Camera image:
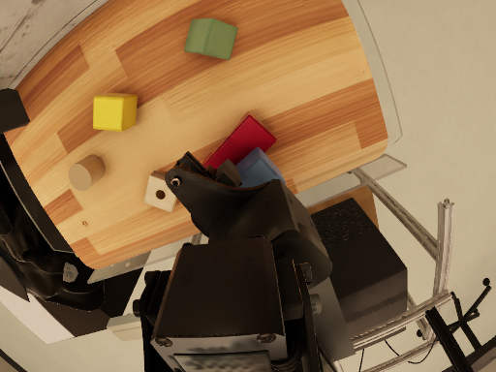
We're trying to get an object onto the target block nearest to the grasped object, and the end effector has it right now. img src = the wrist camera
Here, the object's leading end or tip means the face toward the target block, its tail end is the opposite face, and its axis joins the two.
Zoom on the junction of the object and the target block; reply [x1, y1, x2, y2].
[140, 70, 350, 280]
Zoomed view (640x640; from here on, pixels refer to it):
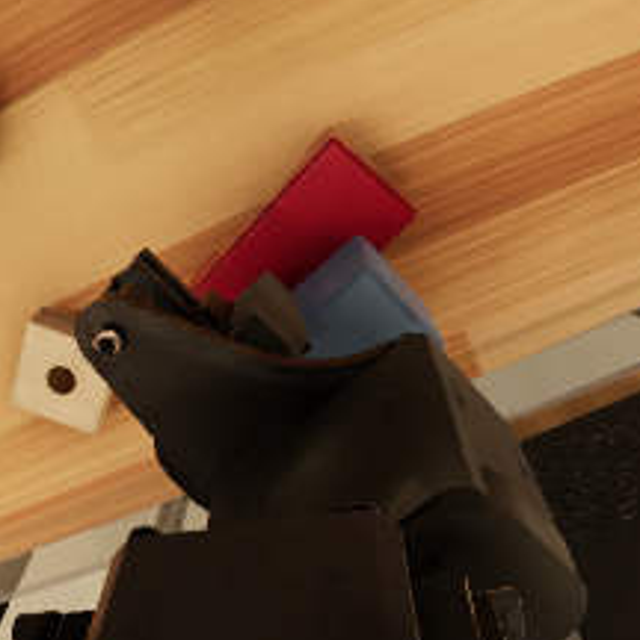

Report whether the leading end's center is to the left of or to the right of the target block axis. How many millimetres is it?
4 mm right

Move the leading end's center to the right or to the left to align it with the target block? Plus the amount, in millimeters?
4 mm left

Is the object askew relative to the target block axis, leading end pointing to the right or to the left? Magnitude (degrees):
2 degrees left

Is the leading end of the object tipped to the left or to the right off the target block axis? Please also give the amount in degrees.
2 degrees left

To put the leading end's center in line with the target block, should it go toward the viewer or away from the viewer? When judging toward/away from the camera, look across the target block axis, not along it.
Toward

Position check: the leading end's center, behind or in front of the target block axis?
Behind

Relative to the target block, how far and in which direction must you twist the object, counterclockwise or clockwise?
Twist it 6° counterclockwise.

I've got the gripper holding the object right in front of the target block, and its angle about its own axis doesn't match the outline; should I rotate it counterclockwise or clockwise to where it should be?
Rotate it 6° counterclockwise.
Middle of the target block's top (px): [295, 262]
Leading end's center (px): [307, 343]
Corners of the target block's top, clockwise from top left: [332, 134], [420, 214], [261, 377], [175, 309]
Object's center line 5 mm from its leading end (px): [307, 351]
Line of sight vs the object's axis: 23 degrees
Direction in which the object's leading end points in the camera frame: [-0.04, -0.40, 0.92]
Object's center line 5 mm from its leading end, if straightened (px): [307, 351]
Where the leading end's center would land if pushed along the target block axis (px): [307, 340]
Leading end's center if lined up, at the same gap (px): [294, 264]
